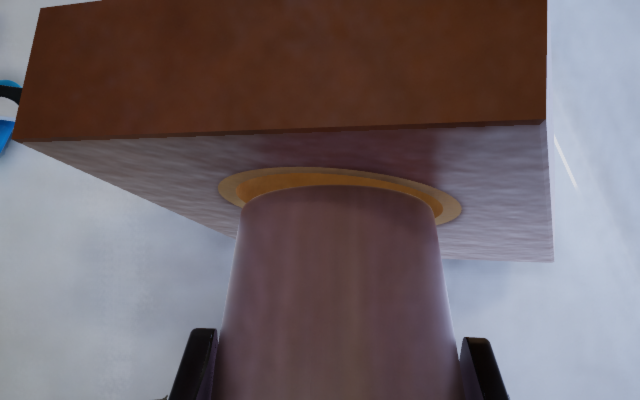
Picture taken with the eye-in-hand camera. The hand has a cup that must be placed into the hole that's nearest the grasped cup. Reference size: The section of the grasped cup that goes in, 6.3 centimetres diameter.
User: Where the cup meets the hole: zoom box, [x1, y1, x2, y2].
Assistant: [190, 30, 560, 400]
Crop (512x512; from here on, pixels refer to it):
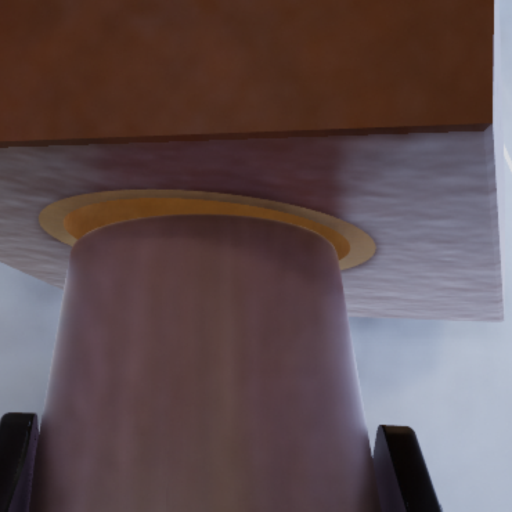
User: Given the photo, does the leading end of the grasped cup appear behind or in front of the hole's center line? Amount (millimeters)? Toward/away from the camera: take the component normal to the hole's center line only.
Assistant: in front, 5.7 mm
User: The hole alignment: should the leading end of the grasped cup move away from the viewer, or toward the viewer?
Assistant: away
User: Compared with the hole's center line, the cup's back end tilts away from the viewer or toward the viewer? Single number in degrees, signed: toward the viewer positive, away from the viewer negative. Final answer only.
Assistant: 1.4
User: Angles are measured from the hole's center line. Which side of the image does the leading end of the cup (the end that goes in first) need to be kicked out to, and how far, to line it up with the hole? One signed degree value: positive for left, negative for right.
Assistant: -4.7°
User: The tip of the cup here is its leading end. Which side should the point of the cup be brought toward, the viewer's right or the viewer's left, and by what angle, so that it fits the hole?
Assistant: The viewer's right, 4.7°
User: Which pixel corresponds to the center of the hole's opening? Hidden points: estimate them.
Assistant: x=205, y=240
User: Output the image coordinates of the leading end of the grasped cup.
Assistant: x=203, y=248
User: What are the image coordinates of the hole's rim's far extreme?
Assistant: x=202, y=270
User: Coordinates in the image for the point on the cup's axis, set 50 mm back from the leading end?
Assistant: x=201, y=489
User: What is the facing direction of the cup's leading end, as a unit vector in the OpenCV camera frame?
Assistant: [0.01, -0.96, 0.27]
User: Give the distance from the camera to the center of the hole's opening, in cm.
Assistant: 19.9 cm
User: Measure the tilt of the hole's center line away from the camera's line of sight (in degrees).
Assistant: 76.2°
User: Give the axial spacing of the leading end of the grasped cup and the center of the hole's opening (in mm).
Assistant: 3.2 mm
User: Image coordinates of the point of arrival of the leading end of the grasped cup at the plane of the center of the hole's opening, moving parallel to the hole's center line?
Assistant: x=204, y=234
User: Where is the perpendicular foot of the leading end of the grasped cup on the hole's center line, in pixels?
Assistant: x=204, y=254
